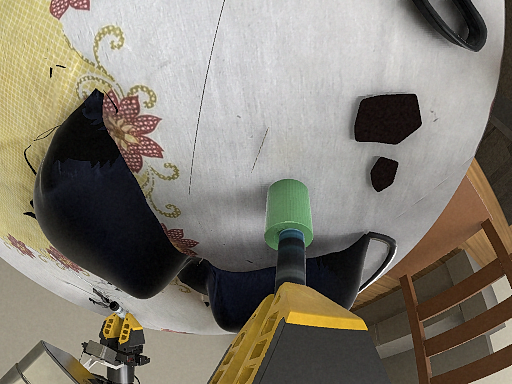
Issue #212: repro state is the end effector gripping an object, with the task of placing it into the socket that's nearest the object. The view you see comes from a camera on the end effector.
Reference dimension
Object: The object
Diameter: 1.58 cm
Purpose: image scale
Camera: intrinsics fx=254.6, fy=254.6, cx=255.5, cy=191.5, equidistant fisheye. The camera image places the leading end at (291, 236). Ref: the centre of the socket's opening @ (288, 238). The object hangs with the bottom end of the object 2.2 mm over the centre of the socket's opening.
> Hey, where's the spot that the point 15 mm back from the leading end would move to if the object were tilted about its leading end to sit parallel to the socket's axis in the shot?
(291, 257)
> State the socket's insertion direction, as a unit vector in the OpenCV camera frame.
[0.08, -0.67, 0.74]
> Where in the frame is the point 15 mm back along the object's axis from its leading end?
(291, 257)
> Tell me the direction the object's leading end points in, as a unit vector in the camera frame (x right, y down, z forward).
[0.10, -0.67, 0.73]
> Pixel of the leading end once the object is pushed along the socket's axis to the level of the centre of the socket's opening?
(291, 233)
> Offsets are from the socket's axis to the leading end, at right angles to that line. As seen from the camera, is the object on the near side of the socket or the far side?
near
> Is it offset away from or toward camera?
Toward
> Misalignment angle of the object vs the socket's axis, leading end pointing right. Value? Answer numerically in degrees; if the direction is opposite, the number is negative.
+1
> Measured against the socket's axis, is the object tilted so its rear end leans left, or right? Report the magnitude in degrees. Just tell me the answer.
1 degree left
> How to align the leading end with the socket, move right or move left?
Left
